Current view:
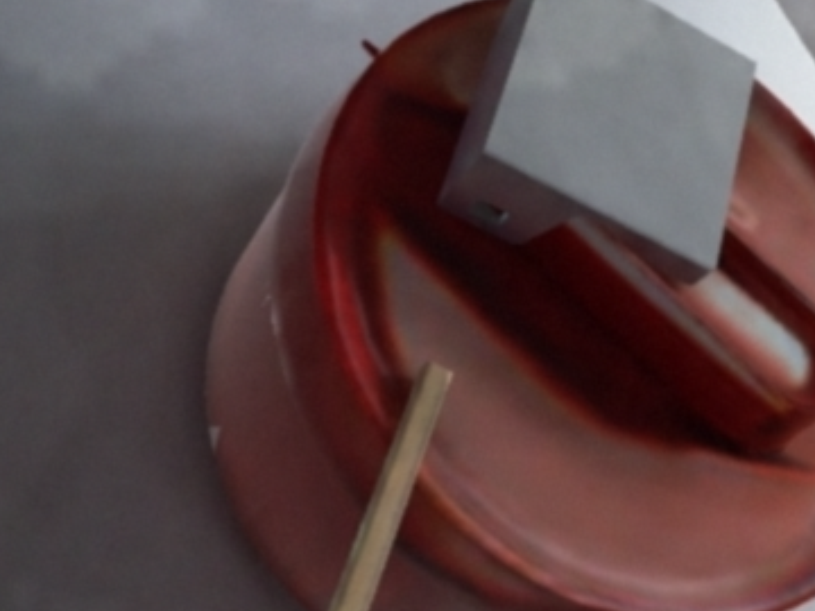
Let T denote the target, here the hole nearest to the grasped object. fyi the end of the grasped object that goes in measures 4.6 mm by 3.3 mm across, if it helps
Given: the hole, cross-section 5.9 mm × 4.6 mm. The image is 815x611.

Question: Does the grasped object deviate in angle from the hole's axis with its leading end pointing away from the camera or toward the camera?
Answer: away

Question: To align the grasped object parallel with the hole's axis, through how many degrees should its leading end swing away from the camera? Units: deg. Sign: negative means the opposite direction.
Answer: -5

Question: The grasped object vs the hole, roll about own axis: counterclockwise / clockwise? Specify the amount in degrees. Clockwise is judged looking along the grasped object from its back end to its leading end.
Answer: Unclear from this view: somewhere between 24 degrees clockwise and 9 degrees counterclockwise. I'd look again from closer, or from another side.

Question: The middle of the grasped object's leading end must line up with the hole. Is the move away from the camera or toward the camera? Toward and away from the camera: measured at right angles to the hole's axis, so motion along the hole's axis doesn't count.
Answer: toward

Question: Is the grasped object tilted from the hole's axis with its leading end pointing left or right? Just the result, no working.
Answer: right

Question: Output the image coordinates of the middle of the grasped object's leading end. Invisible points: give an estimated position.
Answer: (436, 370)

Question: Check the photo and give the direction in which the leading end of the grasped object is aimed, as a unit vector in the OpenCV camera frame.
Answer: [0.24, -0.74, 0.63]

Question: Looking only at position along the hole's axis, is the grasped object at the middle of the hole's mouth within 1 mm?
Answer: no

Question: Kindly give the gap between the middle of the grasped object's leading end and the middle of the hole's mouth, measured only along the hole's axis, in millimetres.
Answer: 30 mm

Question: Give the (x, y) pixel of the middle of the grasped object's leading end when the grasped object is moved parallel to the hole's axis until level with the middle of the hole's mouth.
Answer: (485, 218)

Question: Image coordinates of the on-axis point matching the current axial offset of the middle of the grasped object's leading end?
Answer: (438, 365)

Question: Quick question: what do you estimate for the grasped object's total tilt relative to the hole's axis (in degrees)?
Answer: 6 degrees
